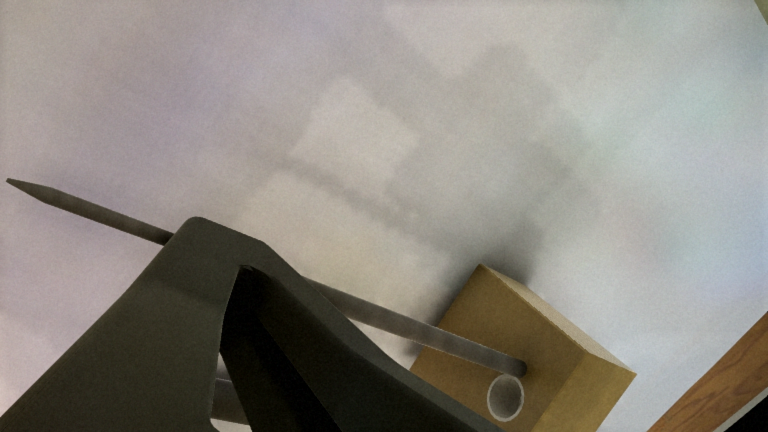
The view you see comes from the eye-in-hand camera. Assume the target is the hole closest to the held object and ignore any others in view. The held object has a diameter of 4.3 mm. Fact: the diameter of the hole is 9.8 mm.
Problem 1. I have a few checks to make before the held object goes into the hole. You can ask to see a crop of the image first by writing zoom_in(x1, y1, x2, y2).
zoom_in(430, 292, 570, 432)
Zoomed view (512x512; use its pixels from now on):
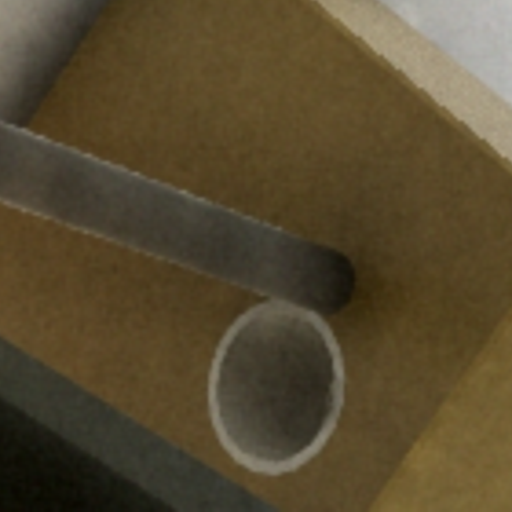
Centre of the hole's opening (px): [274, 385]
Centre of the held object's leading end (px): [327, 282]
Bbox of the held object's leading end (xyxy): [301, 249, 355, 315]
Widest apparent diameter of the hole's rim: 151 px
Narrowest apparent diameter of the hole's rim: 116 px
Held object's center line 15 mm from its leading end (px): [182, 228]
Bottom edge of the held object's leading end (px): [318, 314]
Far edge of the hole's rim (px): [220, 364]
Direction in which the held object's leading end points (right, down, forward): [0.74, 0.38, 0.55]

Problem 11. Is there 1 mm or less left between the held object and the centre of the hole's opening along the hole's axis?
Yes
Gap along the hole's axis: 0.5 mm
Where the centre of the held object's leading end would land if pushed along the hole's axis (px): [332, 284]
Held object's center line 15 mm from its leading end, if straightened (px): [179, 227]

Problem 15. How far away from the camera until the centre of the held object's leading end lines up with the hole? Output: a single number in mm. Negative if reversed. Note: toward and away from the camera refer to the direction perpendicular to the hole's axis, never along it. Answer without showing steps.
2.4

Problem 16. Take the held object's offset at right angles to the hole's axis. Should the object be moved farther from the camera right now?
Yes

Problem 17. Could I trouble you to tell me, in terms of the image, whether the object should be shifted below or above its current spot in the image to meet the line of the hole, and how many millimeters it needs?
Below, 7.5 mm
